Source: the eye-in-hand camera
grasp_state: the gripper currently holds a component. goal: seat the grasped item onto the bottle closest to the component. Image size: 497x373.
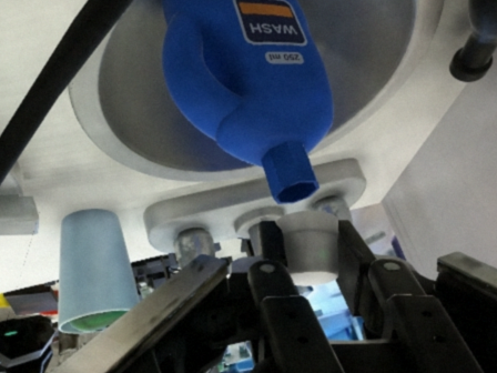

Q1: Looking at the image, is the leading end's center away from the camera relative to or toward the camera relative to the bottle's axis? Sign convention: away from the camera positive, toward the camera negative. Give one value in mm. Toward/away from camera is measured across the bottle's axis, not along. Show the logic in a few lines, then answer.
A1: Leading end at (305, 223), bottle at (296, 192)
Gap along the axis ≈ 14.2 mm
Pushed straight on, it lands at (294, 192)
Its miss has a component of 0.5 px toward the camera
Scale that way ≈ 0.99 px/mm
Offset = 0.5 / 0.99 = 0.5 mm
Answer: -0.5
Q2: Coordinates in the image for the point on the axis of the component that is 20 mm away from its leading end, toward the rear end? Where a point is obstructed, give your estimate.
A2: (309, 271)
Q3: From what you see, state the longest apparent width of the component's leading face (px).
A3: 65 px
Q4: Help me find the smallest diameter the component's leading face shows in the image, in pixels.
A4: 25 px
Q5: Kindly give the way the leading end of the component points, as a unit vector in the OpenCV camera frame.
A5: [0.00, -0.92, 0.39]
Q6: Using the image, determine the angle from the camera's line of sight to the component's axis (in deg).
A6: 67°
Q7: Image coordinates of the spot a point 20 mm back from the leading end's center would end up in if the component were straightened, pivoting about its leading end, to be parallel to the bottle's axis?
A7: (321, 270)
